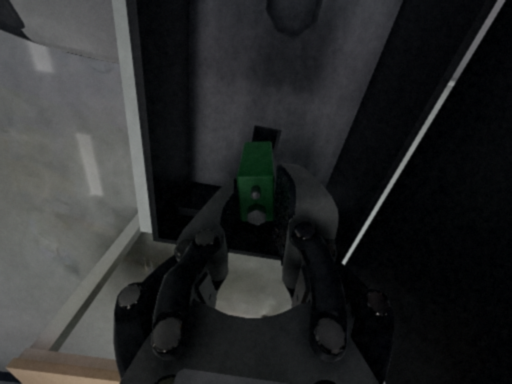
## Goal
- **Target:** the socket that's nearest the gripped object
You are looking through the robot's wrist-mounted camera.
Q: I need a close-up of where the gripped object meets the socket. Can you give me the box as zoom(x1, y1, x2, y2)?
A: zoom(200, 110, 320, 230)
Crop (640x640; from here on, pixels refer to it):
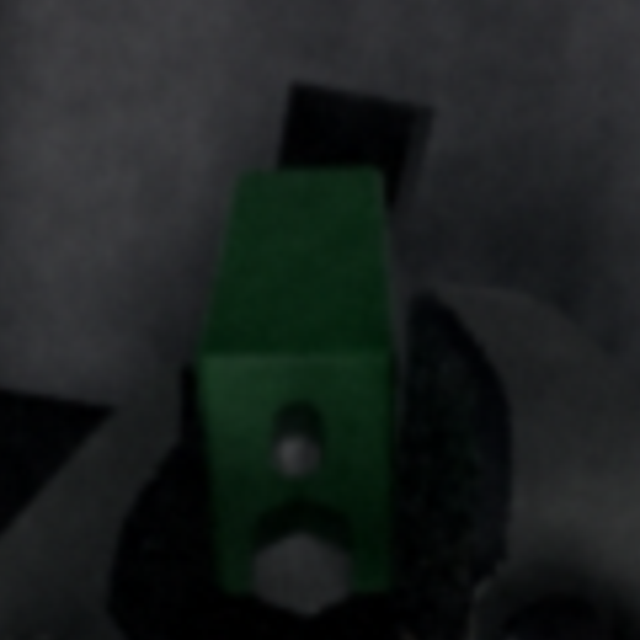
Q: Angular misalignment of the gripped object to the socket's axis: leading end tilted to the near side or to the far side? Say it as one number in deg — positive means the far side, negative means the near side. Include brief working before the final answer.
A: If it were straight, the gripped object would be seen about 25° from end-on
It's seen about 25° from end-on
Its back end leans 25 - 25 = 0°
So: 0
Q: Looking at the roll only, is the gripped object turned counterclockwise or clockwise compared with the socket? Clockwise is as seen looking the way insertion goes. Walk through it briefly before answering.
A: Across its leading end, its midline runs from [242, 274] to [382, 271]
Matched to the socket, that would run from [242, 261] to [380, 285]
So it's rolled about 12° counterclockwise
So: counterclockwise
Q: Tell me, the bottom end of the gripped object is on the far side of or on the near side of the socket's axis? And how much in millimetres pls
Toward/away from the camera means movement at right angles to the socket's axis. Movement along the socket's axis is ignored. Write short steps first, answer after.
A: Leading end at [311, 273], socket at [341, 200]
Gap along the axis ≈ 20.6 mm
Pushed straight in, it lands at [316, 215]
Its miss has a component of 16.7 px to the far side
Scale that way ≈ 6.33 px/mm
Offset = 16.7 / 6.33 = 2.6 mm
So: 2.6 mm to the far side
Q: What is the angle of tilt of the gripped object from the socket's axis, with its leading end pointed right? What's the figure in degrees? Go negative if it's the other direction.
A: -1
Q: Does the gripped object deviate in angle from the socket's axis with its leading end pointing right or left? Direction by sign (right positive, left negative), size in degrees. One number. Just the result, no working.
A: -1
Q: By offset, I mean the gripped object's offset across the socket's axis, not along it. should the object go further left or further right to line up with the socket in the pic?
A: further right
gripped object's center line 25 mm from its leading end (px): [307, 362]
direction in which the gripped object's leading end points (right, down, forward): [0.03, -0.54, 0.84]
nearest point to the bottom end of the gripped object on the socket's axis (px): [340, 256]
